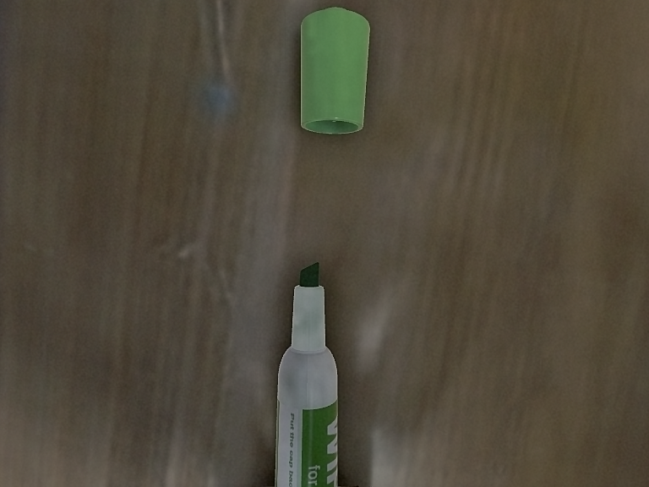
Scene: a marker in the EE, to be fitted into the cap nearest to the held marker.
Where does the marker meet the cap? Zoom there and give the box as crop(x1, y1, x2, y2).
crop(120, 90, 490, 460)
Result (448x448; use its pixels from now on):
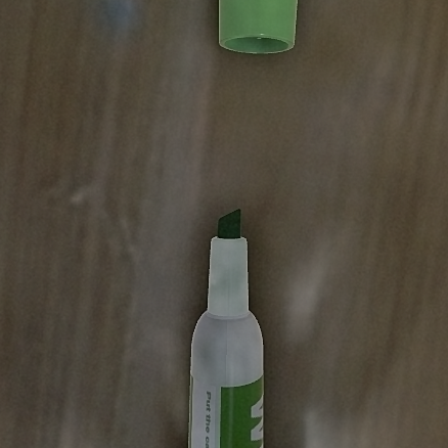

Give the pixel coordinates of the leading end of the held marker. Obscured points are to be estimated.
(233, 208)

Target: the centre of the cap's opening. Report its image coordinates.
(256, 45)

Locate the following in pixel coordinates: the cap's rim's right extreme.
(289, 46)

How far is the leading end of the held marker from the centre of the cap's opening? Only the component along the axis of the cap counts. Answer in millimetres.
34.8 mm

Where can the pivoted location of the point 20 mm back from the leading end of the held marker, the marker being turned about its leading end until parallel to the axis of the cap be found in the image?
(230, 296)

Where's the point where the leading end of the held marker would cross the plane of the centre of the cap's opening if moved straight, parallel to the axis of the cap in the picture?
(238, 49)

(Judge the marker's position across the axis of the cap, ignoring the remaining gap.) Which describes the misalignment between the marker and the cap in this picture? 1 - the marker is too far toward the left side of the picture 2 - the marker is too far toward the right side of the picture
1

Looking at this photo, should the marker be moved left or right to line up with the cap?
It should be moved right.

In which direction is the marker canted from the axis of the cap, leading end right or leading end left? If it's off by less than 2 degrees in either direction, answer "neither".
neither

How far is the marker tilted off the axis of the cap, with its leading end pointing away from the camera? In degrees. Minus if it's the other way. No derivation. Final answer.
4

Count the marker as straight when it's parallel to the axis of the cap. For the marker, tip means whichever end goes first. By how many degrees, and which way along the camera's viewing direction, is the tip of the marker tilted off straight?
4° away from the camera

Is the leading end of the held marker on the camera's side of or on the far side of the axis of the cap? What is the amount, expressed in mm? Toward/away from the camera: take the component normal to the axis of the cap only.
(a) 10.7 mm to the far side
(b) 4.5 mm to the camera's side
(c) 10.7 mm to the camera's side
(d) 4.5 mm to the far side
d

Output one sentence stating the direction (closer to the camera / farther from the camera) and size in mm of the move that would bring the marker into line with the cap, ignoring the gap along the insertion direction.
Move it 4.5 mm closer to the camera.
